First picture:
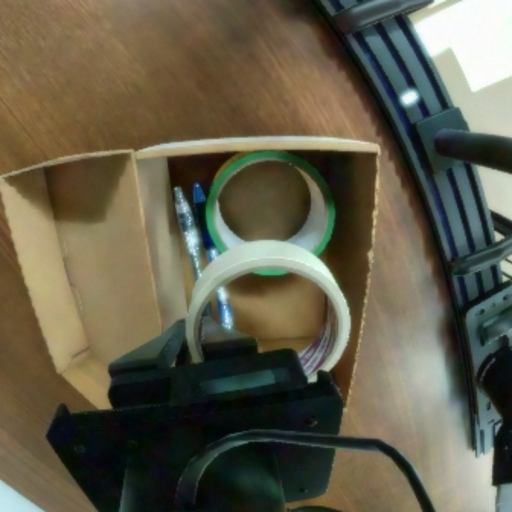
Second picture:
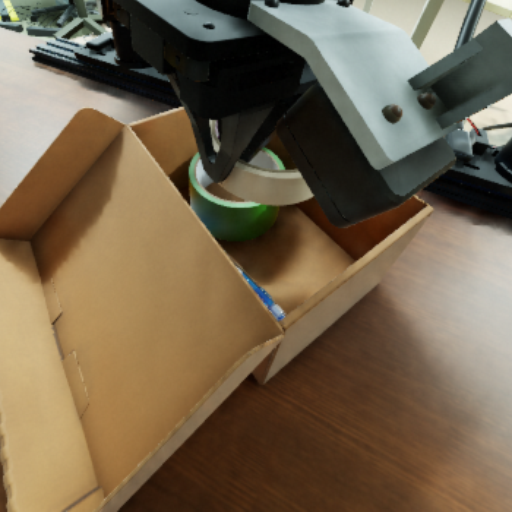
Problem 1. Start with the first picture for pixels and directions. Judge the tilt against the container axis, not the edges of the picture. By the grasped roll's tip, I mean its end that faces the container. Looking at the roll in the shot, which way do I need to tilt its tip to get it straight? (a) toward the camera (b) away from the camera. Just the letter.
b
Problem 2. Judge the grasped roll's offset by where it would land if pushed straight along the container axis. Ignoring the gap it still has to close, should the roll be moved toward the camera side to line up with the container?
Yes
